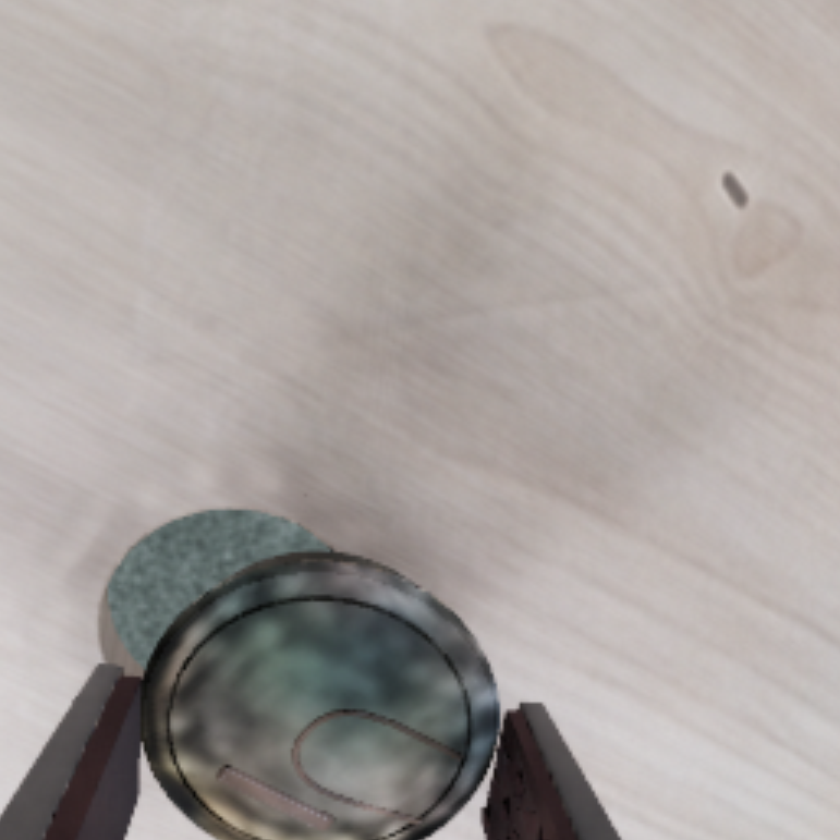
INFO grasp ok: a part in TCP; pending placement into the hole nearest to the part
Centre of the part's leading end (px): (317, 682)
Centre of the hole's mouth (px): (230, 634)
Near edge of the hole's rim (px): (213, 509)
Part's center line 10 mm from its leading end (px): (316, 718)
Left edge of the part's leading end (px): (176, 691)
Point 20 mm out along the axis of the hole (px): (233, 694)
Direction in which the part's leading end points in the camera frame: [0.01, -0.34, 0.94]
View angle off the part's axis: 30°
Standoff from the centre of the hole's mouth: 23 mm
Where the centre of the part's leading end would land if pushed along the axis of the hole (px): (304, 615)
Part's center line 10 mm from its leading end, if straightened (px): (325, 718)
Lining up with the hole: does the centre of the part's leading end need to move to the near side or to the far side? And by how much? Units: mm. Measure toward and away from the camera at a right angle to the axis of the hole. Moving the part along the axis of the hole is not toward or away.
2 mm to the far side
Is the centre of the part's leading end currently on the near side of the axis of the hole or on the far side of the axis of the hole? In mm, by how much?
2 mm to the near side
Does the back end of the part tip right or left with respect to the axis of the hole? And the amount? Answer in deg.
7° left
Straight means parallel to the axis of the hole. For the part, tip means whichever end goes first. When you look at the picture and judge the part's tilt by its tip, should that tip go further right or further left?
The tip should go further left.
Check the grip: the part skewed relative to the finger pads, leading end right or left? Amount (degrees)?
0°
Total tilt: 7°
